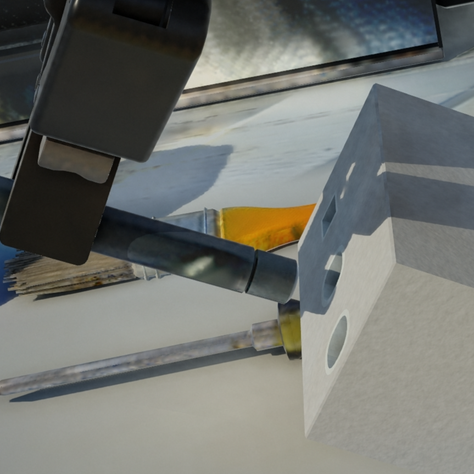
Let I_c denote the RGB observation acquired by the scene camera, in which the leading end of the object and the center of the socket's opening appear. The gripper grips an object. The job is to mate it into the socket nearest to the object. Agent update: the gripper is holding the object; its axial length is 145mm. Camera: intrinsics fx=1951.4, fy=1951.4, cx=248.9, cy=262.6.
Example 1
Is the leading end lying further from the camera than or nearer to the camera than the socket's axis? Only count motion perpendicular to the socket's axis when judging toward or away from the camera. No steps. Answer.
Nearer
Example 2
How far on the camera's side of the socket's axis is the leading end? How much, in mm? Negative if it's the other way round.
8.3
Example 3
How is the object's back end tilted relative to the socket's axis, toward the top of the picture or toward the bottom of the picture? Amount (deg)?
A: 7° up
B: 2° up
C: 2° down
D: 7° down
C
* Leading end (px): (293, 283)
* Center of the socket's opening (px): (332, 275)
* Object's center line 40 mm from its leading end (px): (140, 240)
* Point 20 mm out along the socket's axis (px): (259, 252)
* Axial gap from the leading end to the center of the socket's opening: 11.1 mm
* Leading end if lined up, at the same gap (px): (292, 262)
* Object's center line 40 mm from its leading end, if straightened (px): (142, 234)
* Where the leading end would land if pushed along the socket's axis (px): (334, 296)
